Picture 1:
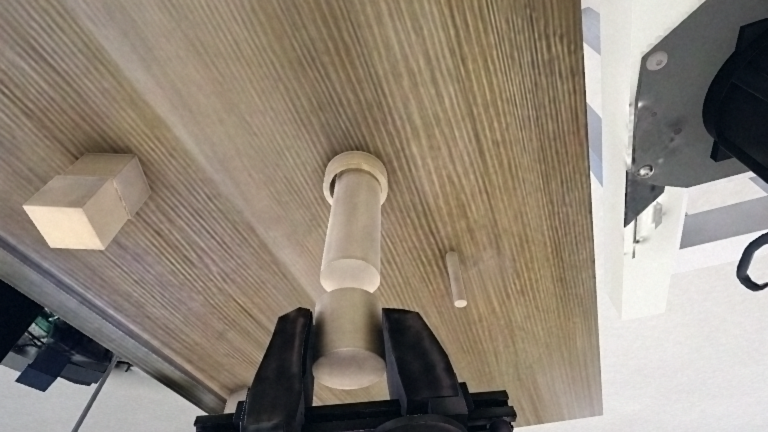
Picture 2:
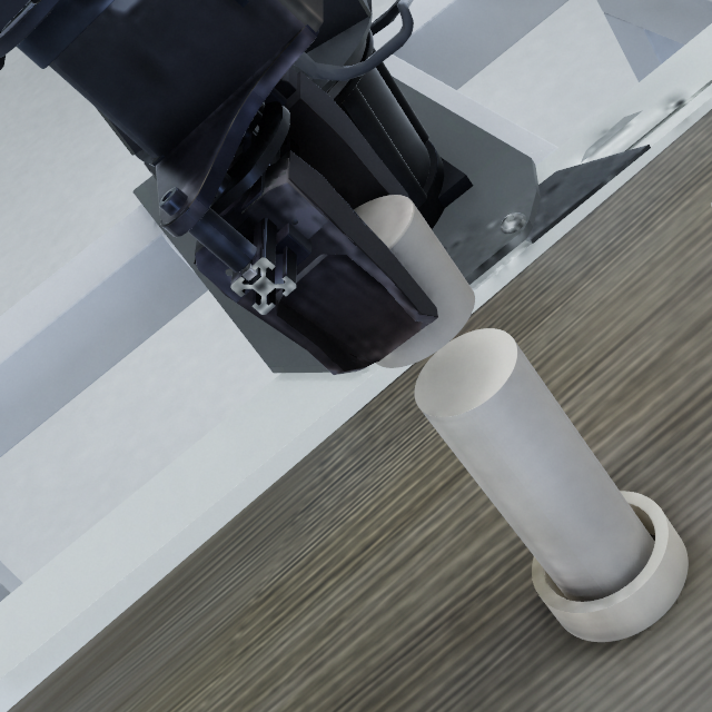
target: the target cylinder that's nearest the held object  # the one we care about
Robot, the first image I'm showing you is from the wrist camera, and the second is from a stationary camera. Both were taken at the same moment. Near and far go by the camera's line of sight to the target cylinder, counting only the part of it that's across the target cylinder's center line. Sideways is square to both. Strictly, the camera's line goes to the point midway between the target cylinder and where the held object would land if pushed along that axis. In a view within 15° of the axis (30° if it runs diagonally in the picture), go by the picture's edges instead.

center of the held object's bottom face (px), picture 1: (348, 308)
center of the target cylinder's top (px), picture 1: (350, 279)
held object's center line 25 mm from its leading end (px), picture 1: (349, 361)
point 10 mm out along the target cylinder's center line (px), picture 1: (348, 296)
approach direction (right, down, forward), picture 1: [-0.01, -0.64, 0.77]
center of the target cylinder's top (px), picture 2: (465, 371)
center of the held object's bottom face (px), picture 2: (422, 324)
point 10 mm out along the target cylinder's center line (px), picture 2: (445, 344)
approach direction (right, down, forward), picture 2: [0.51, 0.66, 0.55]
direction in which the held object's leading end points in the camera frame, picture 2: [0.53, 0.70, 0.49]
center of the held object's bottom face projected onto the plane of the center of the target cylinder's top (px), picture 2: (458, 373)
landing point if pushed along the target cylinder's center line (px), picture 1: (350, 277)

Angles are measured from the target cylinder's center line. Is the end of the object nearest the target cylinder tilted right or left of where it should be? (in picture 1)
left

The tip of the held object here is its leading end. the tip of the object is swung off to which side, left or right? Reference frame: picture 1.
left

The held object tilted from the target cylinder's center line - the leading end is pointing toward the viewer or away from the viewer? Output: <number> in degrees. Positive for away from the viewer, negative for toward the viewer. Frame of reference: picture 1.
+1

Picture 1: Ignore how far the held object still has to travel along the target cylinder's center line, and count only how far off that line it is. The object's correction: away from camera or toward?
Away from the camera.

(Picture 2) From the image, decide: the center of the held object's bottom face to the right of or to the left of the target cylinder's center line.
left

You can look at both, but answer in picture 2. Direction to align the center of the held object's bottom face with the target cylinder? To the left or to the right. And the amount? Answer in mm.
right, 1.6 mm
